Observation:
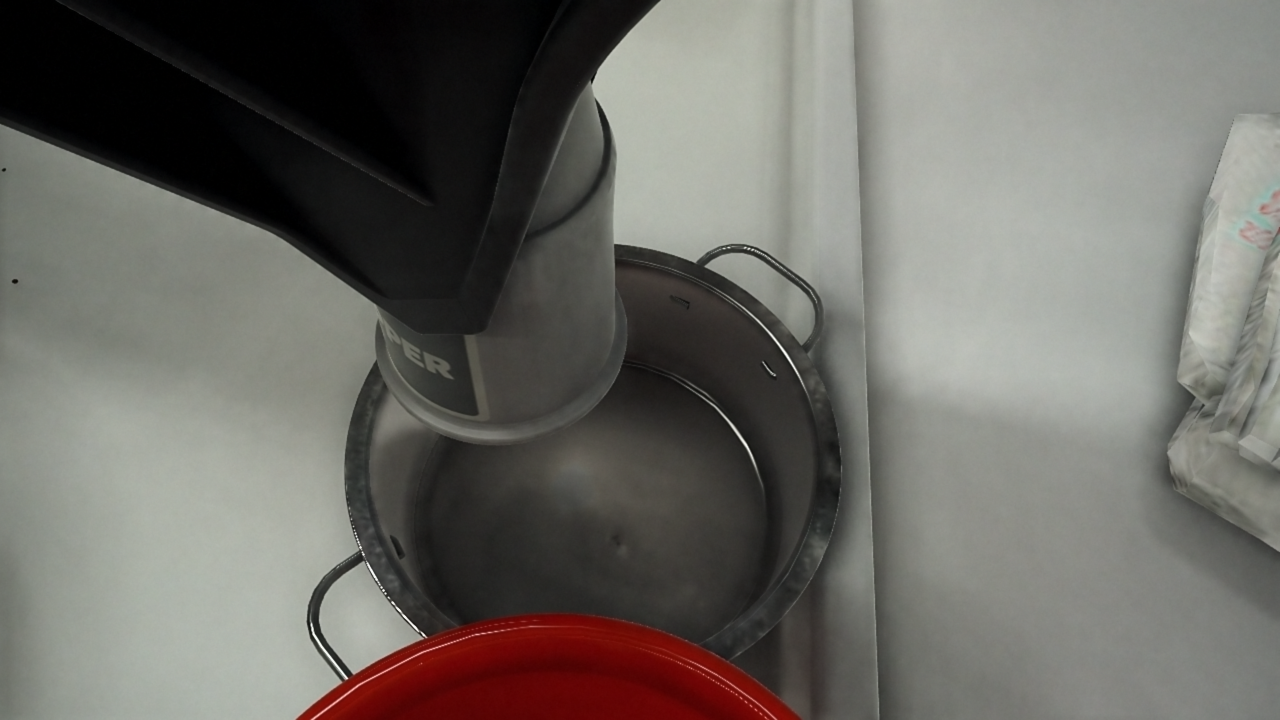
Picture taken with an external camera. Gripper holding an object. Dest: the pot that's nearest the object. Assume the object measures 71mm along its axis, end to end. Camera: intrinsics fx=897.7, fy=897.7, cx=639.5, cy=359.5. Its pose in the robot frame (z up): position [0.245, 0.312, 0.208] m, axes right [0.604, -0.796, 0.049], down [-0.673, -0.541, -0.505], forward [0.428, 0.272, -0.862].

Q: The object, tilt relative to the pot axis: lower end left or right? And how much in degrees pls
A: 0°

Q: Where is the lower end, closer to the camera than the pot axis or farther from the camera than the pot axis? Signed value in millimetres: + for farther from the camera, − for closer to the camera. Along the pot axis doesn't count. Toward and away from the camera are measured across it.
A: 14

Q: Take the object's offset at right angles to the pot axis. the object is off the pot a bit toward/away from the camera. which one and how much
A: away, 14 mm

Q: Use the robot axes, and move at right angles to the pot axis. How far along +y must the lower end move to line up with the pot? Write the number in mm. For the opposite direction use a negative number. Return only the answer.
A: -21

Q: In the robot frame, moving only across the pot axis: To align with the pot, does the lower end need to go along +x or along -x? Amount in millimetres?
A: +x, 2 mm

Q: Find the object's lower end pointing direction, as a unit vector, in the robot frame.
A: [0.00, 0.01, -1.00]

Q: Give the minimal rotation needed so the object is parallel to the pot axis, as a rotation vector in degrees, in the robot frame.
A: [-1, 0, 0]

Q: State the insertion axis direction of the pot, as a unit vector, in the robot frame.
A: [0.00, 0.00, -1.00]

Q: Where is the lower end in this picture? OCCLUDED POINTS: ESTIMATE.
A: (503, 335)

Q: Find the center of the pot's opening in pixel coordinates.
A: (596, 438)

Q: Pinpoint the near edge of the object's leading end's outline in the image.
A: (508, 447)

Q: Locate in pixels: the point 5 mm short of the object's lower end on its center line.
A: (501, 320)

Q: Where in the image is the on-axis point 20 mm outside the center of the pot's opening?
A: (597, 391)

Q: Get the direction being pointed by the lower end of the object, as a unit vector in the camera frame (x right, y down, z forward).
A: [-0.06, 0.50, 0.86]

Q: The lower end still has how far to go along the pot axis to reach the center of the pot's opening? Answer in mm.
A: 20 mm

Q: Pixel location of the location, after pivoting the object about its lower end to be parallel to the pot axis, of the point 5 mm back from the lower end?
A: (501, 320)

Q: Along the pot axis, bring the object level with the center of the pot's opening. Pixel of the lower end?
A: (511, 385)
